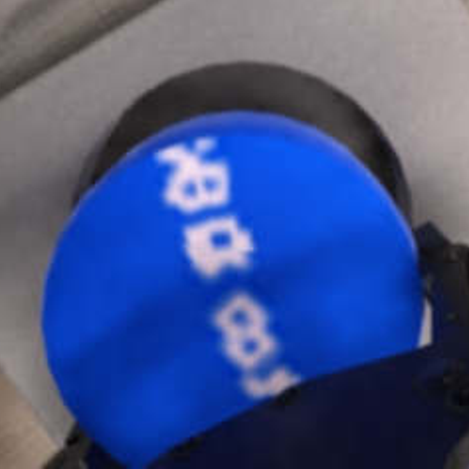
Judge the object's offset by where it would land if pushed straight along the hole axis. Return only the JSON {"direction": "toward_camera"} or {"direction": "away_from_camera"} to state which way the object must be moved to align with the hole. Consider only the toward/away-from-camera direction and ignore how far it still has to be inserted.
{"direction": "toward_camera"}
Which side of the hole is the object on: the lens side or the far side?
the far side
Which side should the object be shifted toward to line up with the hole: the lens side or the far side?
the lens side
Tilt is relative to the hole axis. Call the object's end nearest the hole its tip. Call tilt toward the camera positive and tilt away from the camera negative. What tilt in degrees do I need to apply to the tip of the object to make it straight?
-2.1°
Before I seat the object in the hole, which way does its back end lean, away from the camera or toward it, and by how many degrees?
Away from the camera, by 2.1 degrees.
